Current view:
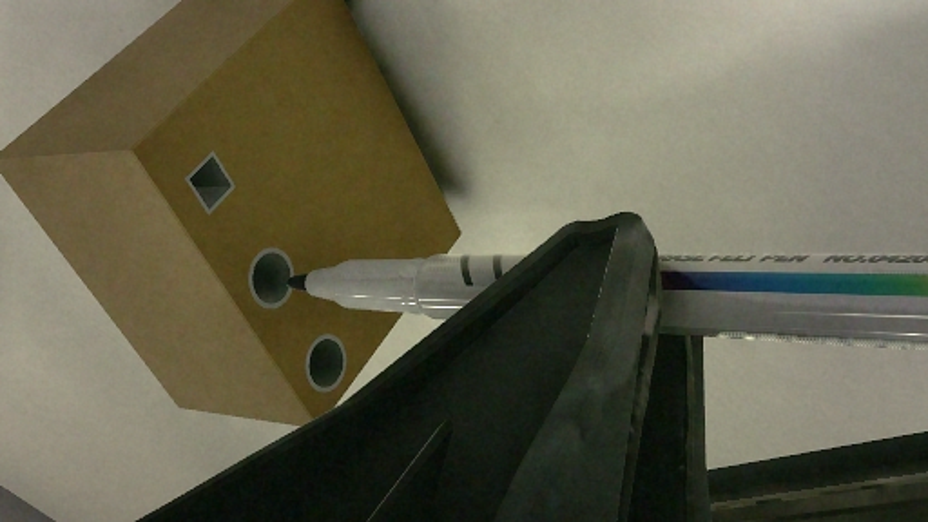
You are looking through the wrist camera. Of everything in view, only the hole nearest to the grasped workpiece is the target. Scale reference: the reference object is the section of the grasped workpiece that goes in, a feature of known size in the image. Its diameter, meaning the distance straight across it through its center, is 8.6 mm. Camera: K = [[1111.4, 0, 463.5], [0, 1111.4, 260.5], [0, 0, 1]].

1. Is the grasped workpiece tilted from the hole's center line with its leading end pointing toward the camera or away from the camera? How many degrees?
5° away
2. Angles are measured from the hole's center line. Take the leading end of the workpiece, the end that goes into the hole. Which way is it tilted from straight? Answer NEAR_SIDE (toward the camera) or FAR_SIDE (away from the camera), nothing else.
FAR_SIDE
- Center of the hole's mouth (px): [271, 278]
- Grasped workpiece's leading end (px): [289, 282]
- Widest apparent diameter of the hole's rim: 51 px
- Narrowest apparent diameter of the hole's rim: 38 px
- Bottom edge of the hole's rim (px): [270, 303]
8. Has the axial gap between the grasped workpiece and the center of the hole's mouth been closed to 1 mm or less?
No
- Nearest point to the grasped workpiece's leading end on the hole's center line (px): [288, 278]
